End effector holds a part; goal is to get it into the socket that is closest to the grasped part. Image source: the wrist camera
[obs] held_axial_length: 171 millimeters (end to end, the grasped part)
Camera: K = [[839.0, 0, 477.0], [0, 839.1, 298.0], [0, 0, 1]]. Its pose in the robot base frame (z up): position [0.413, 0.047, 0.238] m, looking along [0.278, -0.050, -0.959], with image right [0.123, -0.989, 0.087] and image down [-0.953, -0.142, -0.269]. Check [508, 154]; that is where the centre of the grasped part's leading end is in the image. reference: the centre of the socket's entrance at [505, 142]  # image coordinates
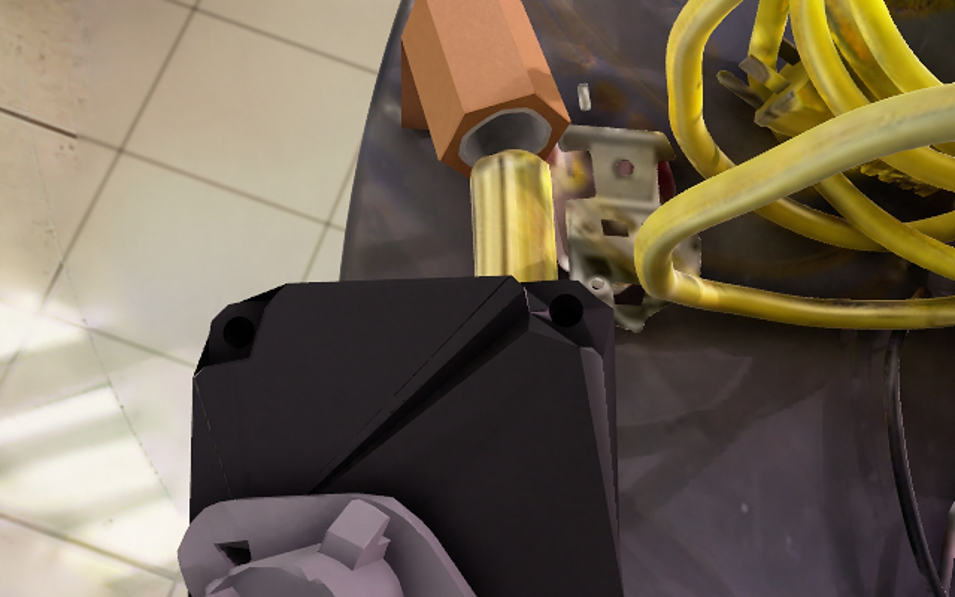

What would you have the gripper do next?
Tilt the part's rear end 15.3° right and 15.6° toward the camera, pivoting on its leading end. Then guide it straight in.

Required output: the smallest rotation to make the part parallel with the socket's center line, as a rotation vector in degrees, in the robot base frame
[-4, 19, 10]

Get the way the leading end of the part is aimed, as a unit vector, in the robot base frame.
[0.98, 0.18, 0.09]

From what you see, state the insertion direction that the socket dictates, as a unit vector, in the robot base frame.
[0.90, 0.35, -0.24]

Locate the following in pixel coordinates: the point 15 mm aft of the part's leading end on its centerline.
[512, 217]

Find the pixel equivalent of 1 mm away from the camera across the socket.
2.6

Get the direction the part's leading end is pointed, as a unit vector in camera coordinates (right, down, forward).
[-0.05, -0.98, 0.18]

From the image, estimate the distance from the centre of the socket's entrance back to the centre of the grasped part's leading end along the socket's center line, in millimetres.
4 mm

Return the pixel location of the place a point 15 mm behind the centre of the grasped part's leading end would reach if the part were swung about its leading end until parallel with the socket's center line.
[527, 206]

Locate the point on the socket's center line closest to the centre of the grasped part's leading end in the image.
[510, 154]

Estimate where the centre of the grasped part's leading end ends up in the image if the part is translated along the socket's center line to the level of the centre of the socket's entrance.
[504, 141]
